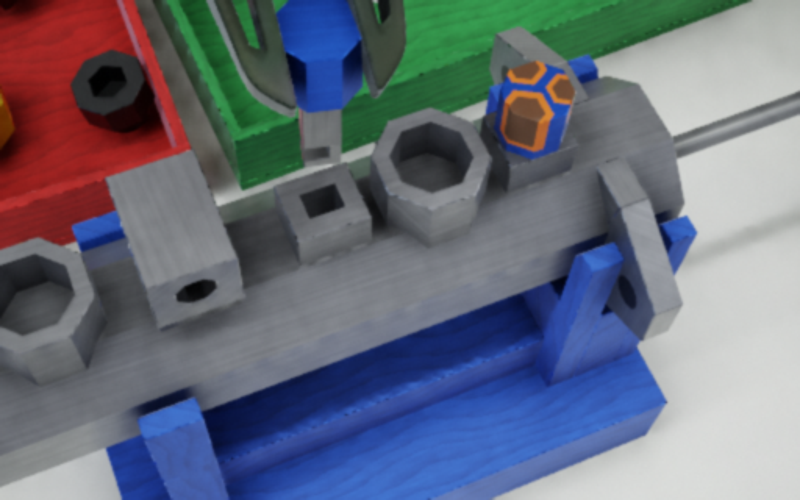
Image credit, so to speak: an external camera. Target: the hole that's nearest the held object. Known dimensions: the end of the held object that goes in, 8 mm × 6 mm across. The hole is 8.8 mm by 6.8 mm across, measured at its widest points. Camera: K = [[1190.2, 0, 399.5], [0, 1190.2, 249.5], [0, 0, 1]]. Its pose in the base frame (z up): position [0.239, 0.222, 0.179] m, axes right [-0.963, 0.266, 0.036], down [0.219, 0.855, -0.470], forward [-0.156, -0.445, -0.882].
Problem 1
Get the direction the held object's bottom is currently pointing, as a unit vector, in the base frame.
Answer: [0.01, 0.01, -1.00]
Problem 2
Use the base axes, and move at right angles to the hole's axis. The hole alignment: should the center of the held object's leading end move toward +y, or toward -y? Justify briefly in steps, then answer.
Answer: Move to the right ≈ -0.1 mm, along [-0.98, 0.20, 0.00]
Move further from the camera ≈ 0.7 mm, along [-0.20, -0.98, 0.00]
y: -0.1 × 0.2 + 0.7 × -0.98 = -0.7 mm
Answer: -y
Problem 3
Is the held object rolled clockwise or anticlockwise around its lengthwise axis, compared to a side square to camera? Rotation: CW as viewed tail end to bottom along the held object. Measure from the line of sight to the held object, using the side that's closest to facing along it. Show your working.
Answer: Across its bottom, its midline runs from (302, 156) to (339, 151)
Square to the camera, that would run from (301, 154) to (339, 153)
So it's rolled about 7° anticlockwise
Answer: anticlockwise
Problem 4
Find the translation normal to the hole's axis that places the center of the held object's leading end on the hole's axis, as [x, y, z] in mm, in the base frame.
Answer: [-0.1, -0.7, 0.0]
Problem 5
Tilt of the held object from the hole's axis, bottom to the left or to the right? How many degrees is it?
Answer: 1° left
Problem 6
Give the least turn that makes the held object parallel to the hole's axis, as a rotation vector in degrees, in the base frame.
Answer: [-1, 1, 0]
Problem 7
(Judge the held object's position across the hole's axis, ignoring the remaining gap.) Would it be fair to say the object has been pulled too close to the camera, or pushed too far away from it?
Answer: pulled
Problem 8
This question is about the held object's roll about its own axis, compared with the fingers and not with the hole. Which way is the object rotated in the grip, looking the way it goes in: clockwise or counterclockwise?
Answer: clockwise
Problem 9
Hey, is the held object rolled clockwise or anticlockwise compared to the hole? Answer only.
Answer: clockwise
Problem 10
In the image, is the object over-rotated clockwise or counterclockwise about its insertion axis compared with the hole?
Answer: clockwise
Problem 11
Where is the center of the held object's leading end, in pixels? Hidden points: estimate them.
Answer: (320, 154)
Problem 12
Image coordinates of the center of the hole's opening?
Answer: (322, 200)
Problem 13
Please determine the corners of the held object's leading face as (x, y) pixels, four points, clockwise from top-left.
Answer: (300, 144), (337, 140), (341, 163), (303, 168)
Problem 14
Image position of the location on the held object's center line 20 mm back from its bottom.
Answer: (319, 98)
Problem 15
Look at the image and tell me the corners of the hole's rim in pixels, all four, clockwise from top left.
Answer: (299, 195), (334, 183), (345, 206), (309, 219)
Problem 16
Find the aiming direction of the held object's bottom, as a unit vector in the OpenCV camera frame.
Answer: [-0.05, 0.48, 0.87]
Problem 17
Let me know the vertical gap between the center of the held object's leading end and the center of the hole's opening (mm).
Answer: 20.8
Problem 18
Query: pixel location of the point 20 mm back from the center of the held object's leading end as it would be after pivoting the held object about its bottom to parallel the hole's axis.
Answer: (318, 99)
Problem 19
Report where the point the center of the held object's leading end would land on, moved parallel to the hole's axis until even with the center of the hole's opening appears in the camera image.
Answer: (322, 203)
